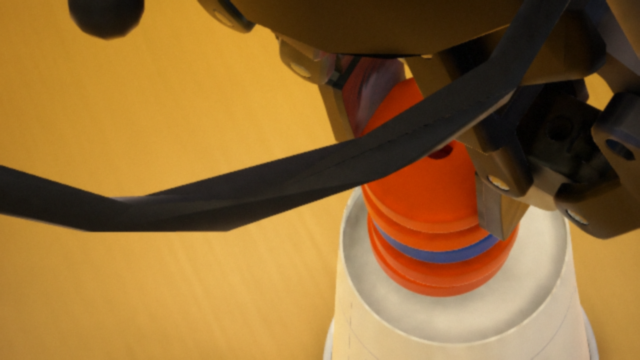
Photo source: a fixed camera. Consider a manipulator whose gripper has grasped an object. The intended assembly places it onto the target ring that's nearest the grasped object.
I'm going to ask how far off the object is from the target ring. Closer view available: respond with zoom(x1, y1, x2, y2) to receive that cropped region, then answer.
zoom(330, 0, 590, 260)
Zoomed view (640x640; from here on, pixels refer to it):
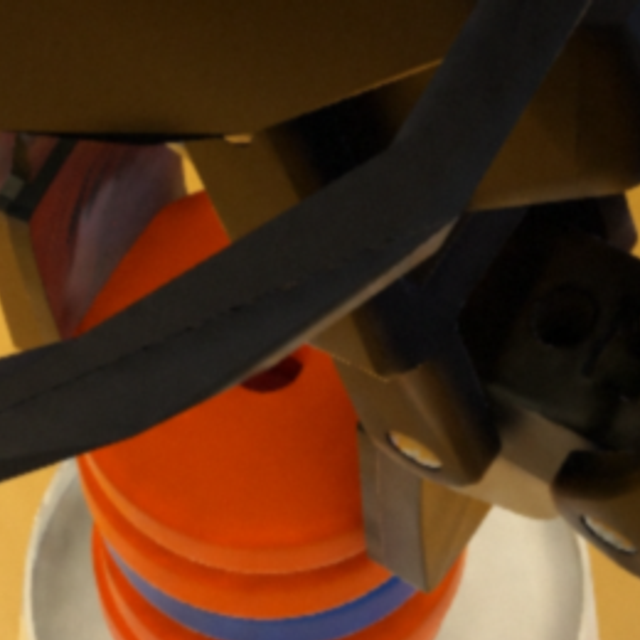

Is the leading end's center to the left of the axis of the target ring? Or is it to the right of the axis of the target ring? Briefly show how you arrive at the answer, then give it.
Leading end at [271, 393], target ring at [265, 405]
Gap along the axis ≈ 2.8 mm
Pushed straight on, it lands at [272, 406]
Its miss has a component of 6.9 px to the right
Scale that way ≈ 10.44 px/mm
Offset = 6.9 / 10.44 = 0.7 mm
Answer: right

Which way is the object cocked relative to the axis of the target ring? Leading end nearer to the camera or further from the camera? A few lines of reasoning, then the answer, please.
If it were straight, the object would be seen about 26° from end-on
It's seen about 22° from end-on
Its upper end leans 26 - 22 = 4° nearer to the camera, so its leading end points further from the camera
Answer: further

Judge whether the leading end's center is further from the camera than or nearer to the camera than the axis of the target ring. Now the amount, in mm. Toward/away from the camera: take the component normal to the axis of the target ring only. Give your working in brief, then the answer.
Leading end at [271, 393], target ring at [265, 405]
Gap along the axis ≈ 2.8 mm
Pushed straight on, it lands at [272, 406]
Its miss has a component of 1.0 px nearer to the camera
Scale that way ≈ 9.39 px/mm
Offset = 1.0 / 9.39 = 0.1 mm
Answer: nearer, 0.1 mm

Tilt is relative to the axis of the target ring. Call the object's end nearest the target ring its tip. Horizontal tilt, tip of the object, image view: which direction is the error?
Right

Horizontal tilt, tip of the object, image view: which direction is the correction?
Left
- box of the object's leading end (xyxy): [77, 215, 468, 578]
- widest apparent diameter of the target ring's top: 386 px
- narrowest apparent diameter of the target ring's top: 346 px
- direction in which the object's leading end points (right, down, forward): [0.13, 0.36, 0.92]
